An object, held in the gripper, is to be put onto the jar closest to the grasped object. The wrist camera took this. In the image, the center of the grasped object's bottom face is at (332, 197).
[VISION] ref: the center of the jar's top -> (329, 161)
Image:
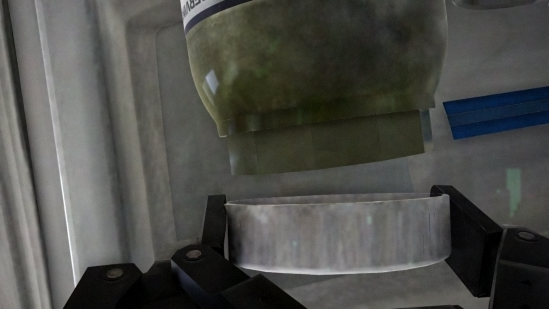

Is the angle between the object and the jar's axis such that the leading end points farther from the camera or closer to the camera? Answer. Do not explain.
Farther

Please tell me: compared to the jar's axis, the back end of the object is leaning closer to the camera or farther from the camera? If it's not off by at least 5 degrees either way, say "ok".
Closer

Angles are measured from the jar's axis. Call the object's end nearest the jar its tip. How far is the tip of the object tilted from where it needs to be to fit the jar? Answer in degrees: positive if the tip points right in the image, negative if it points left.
+4°

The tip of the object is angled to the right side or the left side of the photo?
It is angled to the right side.

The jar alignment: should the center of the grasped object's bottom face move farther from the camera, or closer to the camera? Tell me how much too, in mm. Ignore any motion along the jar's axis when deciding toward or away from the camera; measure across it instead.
Can't tell exactly from this view: somewhere between 16.0 mm closer and 4.0 mm farther. A closer look or another angle would help.

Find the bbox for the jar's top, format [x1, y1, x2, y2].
[232, 148, 432, 176]

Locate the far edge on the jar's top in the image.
(328, 155)

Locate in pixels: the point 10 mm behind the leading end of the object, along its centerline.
(333, 226)

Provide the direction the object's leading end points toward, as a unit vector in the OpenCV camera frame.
[-0.04, -1.00, 0.06]

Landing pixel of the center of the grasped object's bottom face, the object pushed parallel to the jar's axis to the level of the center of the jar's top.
(327, 161)

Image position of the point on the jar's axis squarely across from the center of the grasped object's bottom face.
(333, 197)

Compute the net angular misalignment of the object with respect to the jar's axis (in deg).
8

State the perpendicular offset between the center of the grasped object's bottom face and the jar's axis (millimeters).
0.7
